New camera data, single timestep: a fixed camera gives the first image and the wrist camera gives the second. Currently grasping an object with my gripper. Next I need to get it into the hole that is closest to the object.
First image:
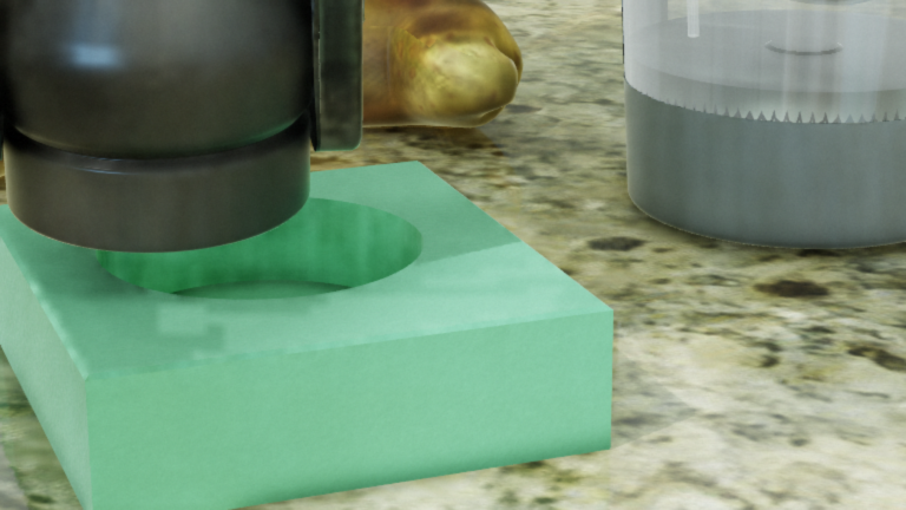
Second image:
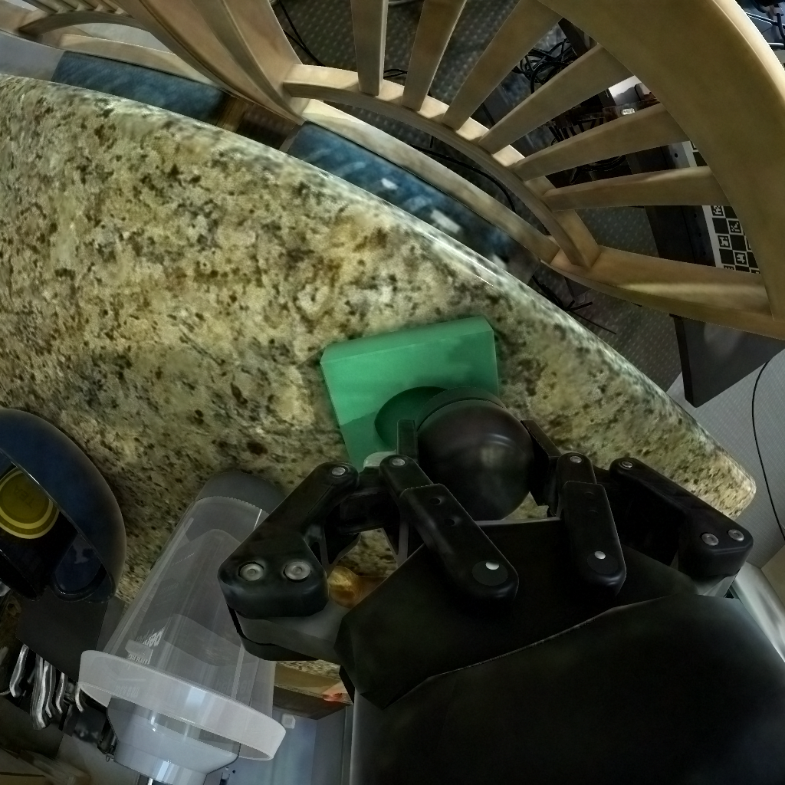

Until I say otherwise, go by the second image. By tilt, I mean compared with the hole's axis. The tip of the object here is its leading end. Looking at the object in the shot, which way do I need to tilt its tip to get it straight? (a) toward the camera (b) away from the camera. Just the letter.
a
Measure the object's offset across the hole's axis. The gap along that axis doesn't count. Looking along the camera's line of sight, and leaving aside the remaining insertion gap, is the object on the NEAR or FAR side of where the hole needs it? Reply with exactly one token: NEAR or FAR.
NEAR
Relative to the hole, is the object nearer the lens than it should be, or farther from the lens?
Nearer
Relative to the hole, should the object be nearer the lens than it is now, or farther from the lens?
Farther
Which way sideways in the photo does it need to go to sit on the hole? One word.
left
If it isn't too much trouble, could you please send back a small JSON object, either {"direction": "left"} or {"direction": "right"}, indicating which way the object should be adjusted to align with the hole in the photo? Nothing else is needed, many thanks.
{"direction": "left"}
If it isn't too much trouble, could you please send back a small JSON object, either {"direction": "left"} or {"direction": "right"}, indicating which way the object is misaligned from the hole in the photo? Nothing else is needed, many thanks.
{"direction": "right"}
